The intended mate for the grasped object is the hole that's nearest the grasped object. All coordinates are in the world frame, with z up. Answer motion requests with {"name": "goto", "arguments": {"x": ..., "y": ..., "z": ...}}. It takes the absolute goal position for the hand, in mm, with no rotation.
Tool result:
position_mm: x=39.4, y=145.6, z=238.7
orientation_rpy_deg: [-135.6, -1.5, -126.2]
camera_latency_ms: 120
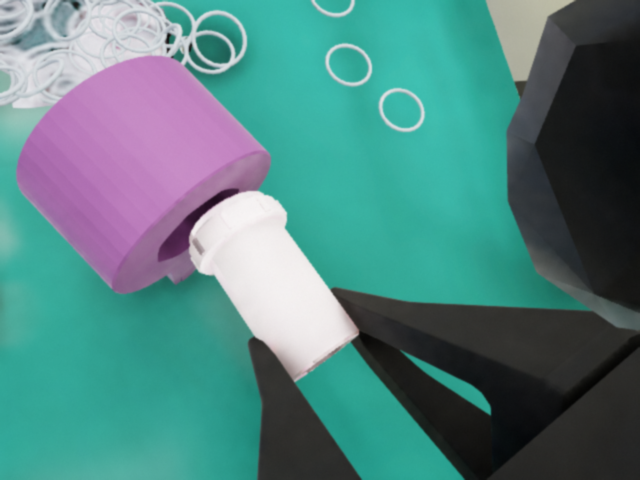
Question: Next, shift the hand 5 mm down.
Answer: {"name": "goto", "arguments": {"x": 39.4, "y": 145.6, "z": 233.7}}
